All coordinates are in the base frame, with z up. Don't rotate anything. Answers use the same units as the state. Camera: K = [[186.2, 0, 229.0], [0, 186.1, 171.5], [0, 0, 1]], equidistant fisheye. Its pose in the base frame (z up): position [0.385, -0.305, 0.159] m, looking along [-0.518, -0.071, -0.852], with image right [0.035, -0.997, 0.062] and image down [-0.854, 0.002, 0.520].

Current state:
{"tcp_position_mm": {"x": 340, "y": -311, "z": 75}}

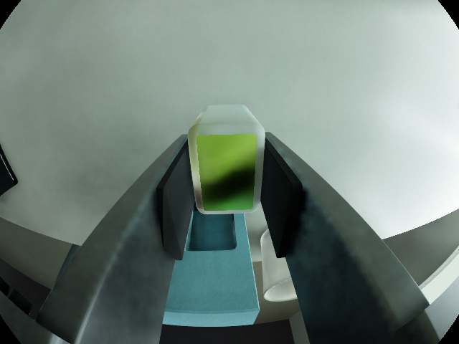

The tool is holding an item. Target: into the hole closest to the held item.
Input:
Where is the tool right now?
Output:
{"x": 340, "y": -311, "z": 75}

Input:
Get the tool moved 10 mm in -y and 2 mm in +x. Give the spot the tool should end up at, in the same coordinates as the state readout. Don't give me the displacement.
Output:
{"x": 342, "y": -321, "z": 75}

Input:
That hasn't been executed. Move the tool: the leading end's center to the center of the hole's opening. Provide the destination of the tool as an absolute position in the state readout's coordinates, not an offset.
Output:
{"x": 310, "y": -299, "z": 70}
